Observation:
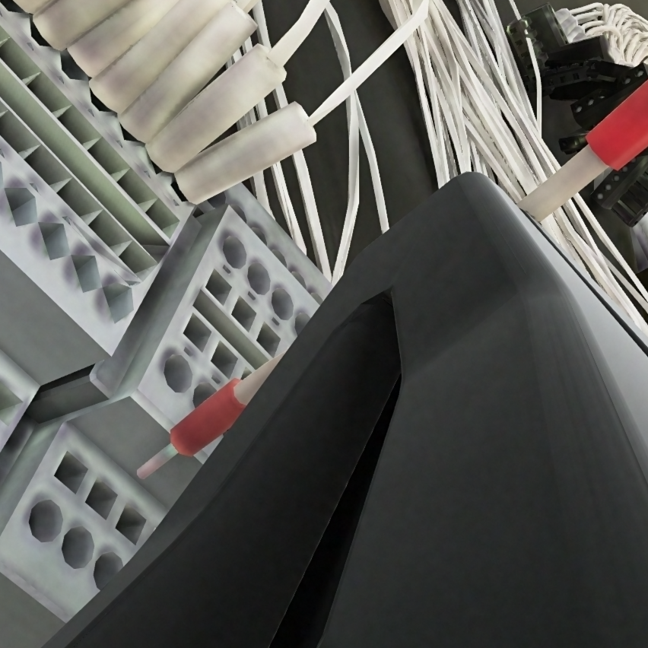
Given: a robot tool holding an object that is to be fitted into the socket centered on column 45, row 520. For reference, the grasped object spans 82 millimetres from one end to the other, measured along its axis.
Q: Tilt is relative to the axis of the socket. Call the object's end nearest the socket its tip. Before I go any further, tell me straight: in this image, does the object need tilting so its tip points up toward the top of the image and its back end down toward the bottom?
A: Yes
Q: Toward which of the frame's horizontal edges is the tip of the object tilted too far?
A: Toward the bottom edge
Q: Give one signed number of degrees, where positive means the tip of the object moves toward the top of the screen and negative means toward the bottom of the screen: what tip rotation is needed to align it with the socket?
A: 14
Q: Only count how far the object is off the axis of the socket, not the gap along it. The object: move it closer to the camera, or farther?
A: Closer
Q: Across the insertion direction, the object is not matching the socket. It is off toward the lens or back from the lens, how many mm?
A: Back from the lens, 6 mm.
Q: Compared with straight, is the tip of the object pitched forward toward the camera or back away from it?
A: The tip is pitched back away from the camera.
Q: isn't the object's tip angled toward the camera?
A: no
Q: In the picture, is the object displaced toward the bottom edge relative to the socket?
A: No
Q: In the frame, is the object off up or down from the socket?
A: up
